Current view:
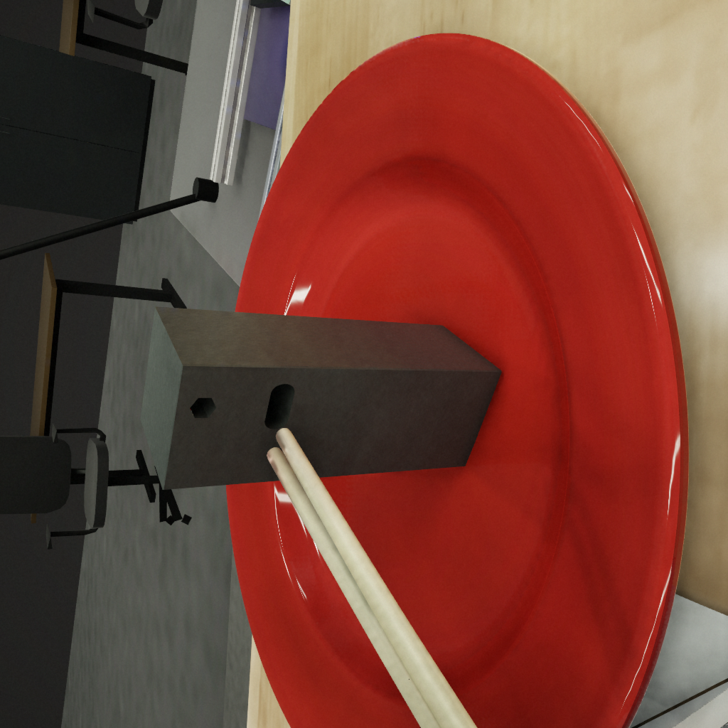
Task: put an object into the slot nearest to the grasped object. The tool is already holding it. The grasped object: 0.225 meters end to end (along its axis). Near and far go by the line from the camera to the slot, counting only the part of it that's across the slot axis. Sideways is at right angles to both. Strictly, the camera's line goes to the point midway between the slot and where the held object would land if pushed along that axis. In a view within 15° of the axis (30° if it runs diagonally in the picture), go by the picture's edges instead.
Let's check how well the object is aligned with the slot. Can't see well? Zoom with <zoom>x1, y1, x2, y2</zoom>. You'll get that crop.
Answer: <zoom>190, 320, 470, 600</zoom>
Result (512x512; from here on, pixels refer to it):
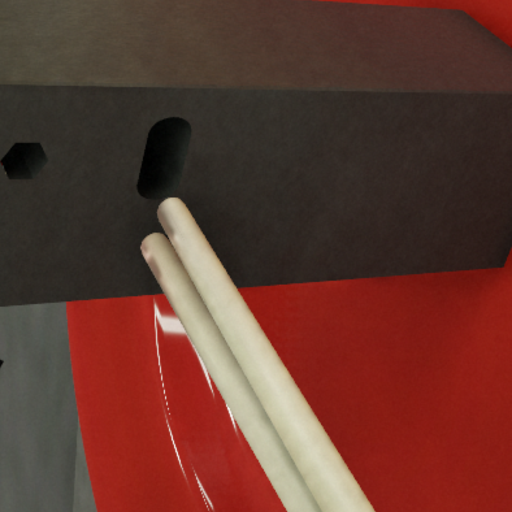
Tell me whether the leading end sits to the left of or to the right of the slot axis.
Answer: Left
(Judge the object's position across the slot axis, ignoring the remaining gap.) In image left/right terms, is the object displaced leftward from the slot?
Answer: Yes
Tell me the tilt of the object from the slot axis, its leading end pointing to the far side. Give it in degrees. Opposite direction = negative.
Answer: -20
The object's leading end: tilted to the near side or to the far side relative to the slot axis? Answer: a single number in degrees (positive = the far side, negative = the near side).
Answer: -20
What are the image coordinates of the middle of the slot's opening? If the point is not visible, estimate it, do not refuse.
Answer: (164, 159)
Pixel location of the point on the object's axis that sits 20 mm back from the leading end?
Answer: (233, 346)
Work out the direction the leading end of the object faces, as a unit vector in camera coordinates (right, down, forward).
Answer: [-0.52, -0.68, 0.51]
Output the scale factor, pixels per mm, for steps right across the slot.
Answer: 7.4
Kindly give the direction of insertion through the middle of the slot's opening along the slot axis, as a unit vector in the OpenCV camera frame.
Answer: [-0.44, -0.46, 0.77]
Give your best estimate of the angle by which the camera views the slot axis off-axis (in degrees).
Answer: 38
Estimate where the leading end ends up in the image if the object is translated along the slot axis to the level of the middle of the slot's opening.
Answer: (131, 175)
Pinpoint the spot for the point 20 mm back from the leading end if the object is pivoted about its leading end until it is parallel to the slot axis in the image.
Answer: (216, 318)
